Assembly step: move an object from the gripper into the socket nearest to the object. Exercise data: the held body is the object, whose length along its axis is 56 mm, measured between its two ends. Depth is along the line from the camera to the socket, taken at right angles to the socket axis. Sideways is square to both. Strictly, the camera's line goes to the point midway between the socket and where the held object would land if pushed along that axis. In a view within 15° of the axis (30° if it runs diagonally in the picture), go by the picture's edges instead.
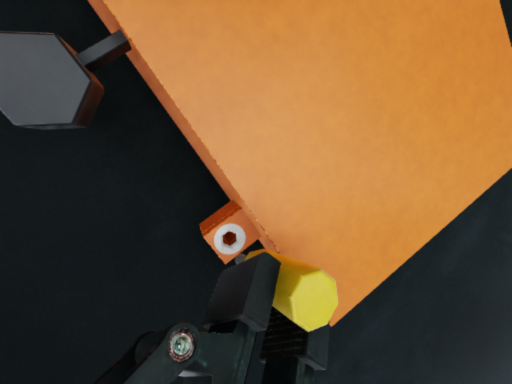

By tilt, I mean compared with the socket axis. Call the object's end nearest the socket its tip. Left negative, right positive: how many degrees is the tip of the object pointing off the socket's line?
-12°
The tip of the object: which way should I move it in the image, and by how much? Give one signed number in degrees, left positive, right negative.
-12°
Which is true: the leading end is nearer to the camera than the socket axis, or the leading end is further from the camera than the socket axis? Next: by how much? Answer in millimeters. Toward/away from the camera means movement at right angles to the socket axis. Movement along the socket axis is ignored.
4.7 mm further
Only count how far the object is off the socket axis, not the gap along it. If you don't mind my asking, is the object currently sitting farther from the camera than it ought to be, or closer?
farther
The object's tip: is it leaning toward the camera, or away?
away
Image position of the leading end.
[237, 257]
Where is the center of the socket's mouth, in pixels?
[229, 239]
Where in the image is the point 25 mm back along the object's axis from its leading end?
[262, 271]
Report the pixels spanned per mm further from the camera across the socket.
2.0
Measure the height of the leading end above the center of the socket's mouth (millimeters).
11.1
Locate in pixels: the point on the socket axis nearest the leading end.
[235, 247]
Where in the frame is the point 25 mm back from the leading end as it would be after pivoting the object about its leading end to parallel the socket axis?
[253, 286]
